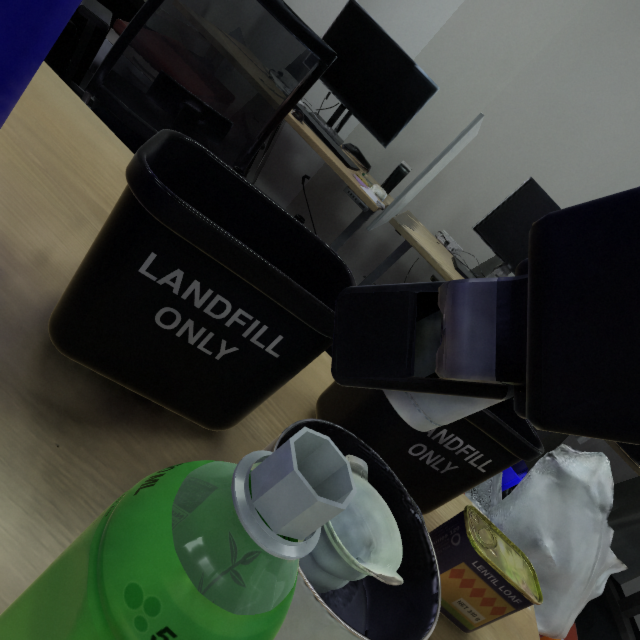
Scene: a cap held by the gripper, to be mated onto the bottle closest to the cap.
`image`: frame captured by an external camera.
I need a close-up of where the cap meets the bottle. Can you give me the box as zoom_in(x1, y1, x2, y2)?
zoom_in(250, 260, 570, 580)
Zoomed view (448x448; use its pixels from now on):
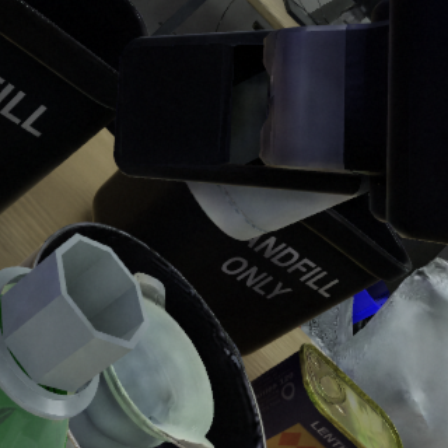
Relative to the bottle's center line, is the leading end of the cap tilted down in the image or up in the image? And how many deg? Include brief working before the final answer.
Leading end at [210, 159]
10 mm back along its center line: [261, 135]
If it were straight, that would be at [254, 124]
The difference has a component of 13.6 px down in the image
At about 6.05 px/mm, that's 13.6 / 6.05 = 2.2 mm
Its tail end leans asin(2.2 / 10) = 13° that way, so its leading end points up in the image
So: 13° up
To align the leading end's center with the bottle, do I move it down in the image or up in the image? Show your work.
Leading end at [210, 159], bottle at [103, 288]
Gap along the axis ≈ 33.4 mm
Pushed straight on, it lands at [86, 262]
Its miss has a component of 31.0 px up in the image
Scale that way ≈ 5.29 px/mm
Offset = 31.0 / 5.29 = 5.9 mm
So: down
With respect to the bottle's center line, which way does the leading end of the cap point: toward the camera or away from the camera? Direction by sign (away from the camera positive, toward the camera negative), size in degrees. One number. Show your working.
If it were straight, the cap would be seen about 70° from end-on
It's seen about 69° from end-on
Its tail end leans 70 - 69 = 1° toward the camera, so its leading end points away from the camera
So: 1
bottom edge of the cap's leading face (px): [251, 237]
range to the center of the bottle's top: 13.0 cm
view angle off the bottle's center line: 56°
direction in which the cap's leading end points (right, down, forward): [-0.77, 0.45, 0.45]
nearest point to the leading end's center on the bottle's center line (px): [232, 186]
